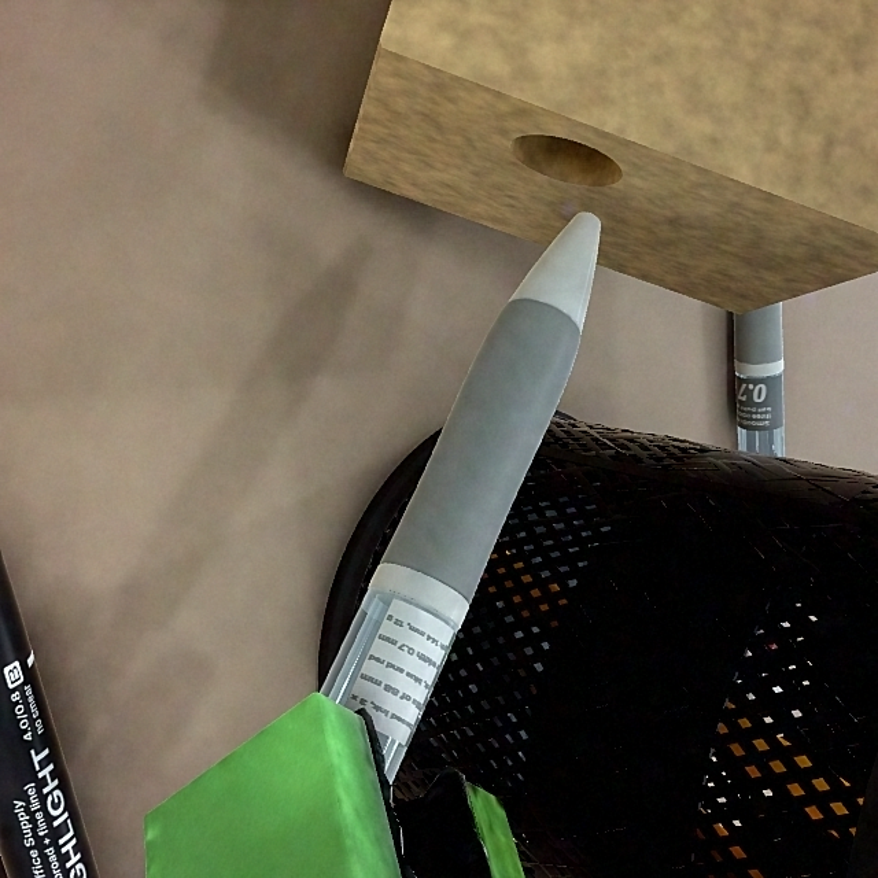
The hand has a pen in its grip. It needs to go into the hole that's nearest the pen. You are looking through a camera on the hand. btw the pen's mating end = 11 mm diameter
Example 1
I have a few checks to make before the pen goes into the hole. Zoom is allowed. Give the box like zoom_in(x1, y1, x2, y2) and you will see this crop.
zoom_in(290, 70, 800, 580)
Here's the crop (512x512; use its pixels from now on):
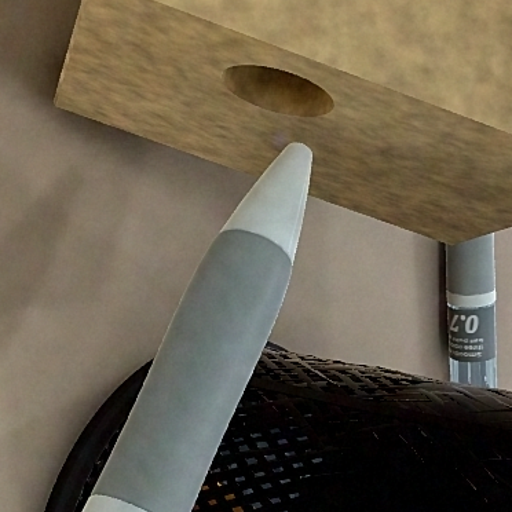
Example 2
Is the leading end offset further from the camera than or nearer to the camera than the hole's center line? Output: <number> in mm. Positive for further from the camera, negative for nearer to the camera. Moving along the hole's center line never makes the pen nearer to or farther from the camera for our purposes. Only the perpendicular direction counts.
3.2
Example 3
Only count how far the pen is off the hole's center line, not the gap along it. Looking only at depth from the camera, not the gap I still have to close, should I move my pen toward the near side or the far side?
Toward the near side.
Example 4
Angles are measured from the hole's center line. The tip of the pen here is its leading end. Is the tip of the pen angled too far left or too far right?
Too far right
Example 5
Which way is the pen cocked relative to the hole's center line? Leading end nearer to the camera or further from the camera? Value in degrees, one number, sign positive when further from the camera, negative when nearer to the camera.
16
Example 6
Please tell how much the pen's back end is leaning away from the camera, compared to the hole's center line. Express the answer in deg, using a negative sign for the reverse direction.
-16
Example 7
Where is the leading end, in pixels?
(300, 150)
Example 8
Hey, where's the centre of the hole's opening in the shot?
(276, 91)
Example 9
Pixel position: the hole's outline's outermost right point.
(333, 107)
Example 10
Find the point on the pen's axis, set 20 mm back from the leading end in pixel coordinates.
(239, 283)
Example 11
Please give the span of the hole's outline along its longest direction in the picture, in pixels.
117
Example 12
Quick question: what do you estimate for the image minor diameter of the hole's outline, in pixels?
42
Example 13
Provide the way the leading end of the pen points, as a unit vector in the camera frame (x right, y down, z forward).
[0.40, -0.85, 0.34]
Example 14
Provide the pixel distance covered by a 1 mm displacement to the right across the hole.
8.3
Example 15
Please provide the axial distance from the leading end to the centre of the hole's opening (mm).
5.2
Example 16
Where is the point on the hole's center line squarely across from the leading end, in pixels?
(264, 131)
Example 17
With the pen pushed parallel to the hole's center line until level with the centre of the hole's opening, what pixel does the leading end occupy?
(311, 111)
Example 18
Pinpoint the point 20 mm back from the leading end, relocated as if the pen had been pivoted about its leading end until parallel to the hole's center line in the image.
(254, 304)
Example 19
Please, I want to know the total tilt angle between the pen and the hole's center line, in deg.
18
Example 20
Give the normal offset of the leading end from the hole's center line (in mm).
5.7
